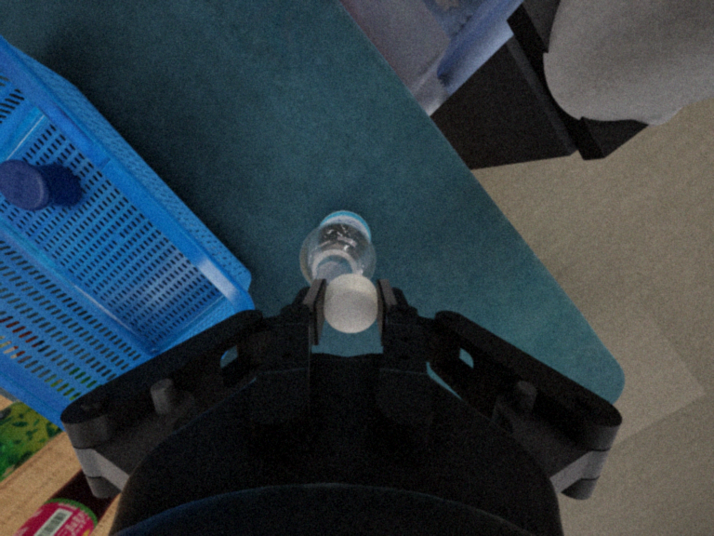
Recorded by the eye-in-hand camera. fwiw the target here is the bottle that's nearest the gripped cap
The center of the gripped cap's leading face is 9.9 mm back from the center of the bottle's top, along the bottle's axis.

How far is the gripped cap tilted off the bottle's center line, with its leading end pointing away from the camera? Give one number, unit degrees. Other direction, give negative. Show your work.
If it were straight, the gripped cap would be seen about 24° from end-on
It's seen about 31° from end-on
Its rear end leans 31 - 24 = 7° farther from the camera, so its leading end points closer to the camera
=> -7
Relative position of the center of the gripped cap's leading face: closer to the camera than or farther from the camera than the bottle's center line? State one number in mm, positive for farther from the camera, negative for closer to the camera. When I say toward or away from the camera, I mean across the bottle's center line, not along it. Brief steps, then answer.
Leading end at (351, 296), bottle at (332, 280)
Gap along the axis ≈ 9.9 mm
Pushed straight on, it lands at (351, 289)
Its miss has a component of 6.2 px farther from the camera
Scale that way ≈ 1.48 px/mm
Offset = 6.2 / 1.48 = 4.2 mm
=> 4.2
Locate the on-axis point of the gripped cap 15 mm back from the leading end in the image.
(350, 310)
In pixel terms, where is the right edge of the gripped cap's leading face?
(376, 299)
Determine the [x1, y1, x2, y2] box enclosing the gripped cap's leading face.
[325, 273, 376, 317]
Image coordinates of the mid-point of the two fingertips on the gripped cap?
(351, 298)
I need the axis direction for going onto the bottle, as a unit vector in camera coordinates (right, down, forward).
[0.00, -0.30, 0.95]
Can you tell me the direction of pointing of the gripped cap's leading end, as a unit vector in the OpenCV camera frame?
[0.00, -0.42, 0.91]
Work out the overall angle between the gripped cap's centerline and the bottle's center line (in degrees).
8°
